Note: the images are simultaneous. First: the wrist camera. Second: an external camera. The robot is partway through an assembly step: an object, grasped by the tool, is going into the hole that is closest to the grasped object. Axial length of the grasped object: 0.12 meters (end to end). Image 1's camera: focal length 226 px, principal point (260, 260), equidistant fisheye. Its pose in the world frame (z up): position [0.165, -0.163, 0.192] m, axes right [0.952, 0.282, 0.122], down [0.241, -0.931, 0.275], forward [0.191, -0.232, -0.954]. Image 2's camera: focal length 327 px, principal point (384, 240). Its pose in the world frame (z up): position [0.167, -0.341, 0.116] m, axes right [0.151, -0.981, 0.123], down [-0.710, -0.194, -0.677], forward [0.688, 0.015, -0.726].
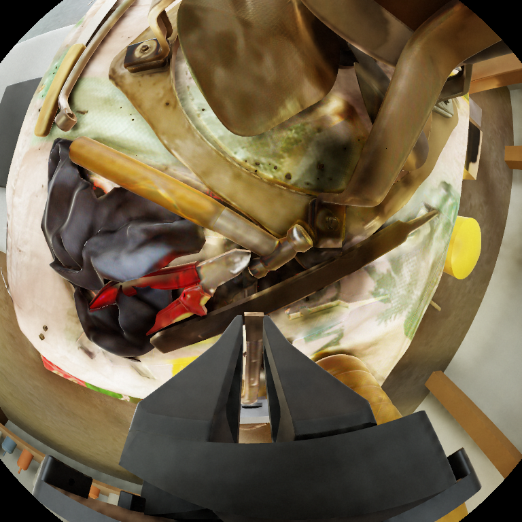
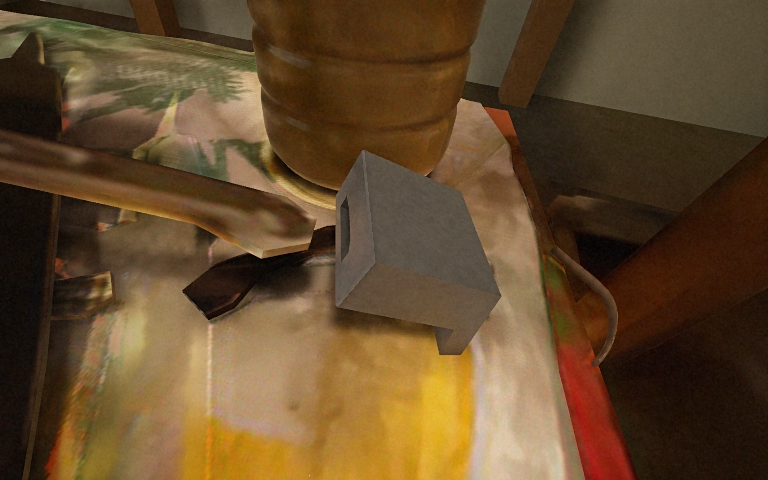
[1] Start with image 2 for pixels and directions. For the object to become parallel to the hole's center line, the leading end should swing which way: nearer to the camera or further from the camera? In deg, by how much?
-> Further, 3°
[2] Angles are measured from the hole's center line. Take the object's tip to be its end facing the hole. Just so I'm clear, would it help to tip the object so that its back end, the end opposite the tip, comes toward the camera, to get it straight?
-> Yes
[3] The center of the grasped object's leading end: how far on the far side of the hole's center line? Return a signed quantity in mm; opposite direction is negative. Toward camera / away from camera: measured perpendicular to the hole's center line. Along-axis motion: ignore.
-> -3.2
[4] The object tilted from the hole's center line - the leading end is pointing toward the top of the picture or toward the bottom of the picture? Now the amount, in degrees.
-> Up, 4°
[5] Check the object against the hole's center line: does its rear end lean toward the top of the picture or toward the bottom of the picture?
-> Down
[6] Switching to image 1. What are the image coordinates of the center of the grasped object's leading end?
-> (247, 403)
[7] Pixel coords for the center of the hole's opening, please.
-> (252, 405)
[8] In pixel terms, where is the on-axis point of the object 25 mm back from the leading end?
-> (247, 393)
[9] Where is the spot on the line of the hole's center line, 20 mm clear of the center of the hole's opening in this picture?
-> (253, 400)
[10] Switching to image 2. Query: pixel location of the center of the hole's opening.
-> (345, 225)
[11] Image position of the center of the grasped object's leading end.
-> (315, 232)
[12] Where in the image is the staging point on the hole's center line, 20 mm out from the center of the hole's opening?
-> (262, 200)
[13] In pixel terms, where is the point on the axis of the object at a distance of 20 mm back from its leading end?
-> (219, 212)
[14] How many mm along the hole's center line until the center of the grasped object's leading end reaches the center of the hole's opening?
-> 7.3 mm
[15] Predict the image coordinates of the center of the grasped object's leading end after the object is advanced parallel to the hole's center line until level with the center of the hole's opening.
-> (344, 241)
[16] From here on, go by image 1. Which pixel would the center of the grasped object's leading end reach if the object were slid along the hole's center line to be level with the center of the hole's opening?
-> (247, 405)
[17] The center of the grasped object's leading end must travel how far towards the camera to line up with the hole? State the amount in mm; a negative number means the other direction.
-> -0.5
